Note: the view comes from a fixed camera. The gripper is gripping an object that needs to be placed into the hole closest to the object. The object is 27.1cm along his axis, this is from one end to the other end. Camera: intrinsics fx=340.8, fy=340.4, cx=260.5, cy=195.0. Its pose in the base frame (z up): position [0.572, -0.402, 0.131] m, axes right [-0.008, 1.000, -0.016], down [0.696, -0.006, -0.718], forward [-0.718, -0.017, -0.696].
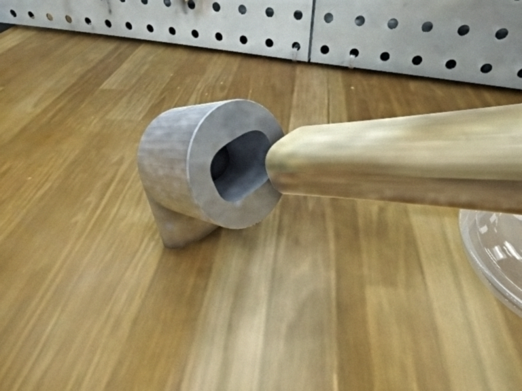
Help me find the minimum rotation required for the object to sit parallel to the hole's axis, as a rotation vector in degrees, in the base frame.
[-4, 2, 2]
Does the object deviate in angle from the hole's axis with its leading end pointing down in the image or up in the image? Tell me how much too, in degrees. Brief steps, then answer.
Leading end at [293, 159]
50 mm back along its center line: [434, 158]
If it were straight, that would be at [439, 167]
The difference has a component of 9.2 px up in the image
At about 4.09 px/mm, that's 9.2 / 4.09 = 2.2 mm
Its tail end leans asin(2.2 / 50) = 3° that way, so its leading end points down in the image
So: 3° down
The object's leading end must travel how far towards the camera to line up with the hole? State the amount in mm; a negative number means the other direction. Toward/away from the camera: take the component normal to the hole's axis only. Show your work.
Leading end at [293, 159], hole at [245, 165]
Gap along the axis ≈ 8.7 mm
Pushed straight in, it lands at [276, 158]
Its miss has a component of 30.5 px farther from the camera
Scale that way ≈ 2.06 px/mm
Offset = 30.5 / 2.06 = 14.8 mm
So: 14.8
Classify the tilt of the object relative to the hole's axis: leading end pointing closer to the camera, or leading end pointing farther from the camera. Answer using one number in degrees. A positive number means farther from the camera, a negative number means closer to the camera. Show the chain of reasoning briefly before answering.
If it were straight, the object would be seen about 47° from end-on
It's seen about 43° from end-on
Its tail end leans 47 - 43 = 4° closer to the camera, so its leading end points farther from the camera
So: 4
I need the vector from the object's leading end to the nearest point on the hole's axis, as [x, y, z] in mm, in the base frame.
[9.3, -11.1, 4.3]
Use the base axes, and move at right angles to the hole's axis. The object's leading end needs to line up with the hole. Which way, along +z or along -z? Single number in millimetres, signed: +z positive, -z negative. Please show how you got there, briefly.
Move down in the image ≈ 3.4 mm, along [0.62, -0.08, -0.78]
Move farther from the camera ≈ -14.8 mm, along [-0.49, 0.74, -0.47]
z: 3.4 × -0.78 + -14.8 × -0.47 = 4.3 mm
So: 4.3
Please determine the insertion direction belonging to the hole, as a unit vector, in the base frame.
[-0.61, -0.67, -0.42]
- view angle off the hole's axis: 39°
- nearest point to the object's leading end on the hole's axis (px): [261, 167]
